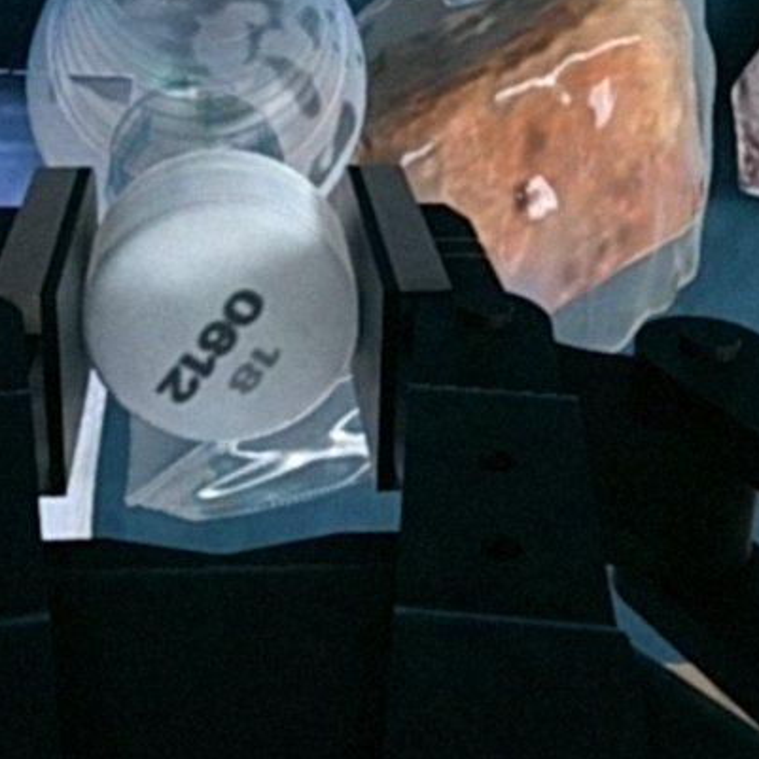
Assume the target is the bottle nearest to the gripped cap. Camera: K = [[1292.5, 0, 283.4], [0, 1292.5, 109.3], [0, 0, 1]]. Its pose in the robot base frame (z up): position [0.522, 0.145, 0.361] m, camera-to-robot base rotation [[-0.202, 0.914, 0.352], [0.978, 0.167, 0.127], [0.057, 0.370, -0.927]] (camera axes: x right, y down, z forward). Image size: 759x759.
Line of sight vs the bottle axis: 26°
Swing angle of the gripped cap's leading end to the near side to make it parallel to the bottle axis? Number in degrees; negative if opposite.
1
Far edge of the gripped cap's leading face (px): [220, 370]
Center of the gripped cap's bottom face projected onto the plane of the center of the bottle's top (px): [218, 180]
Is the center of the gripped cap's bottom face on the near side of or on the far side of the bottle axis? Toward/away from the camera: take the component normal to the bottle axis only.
Near side
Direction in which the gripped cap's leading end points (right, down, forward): [-0.05, -0.36, 0.93]
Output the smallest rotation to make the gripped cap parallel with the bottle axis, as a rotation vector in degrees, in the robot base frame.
[0, 1, 0]
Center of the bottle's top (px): [195, 207]
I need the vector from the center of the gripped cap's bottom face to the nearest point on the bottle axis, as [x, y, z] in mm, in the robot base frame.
[4.6, -2.3, 0.0]
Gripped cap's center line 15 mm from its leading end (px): [221, 325]
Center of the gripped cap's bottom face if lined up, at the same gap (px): [194, 291]
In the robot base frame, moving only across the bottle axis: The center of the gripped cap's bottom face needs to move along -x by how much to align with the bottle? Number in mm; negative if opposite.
-4.6
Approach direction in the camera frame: [-0.06, -0.37, 0.93]
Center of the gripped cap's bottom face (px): [220, 261]
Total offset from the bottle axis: 5.1 mm
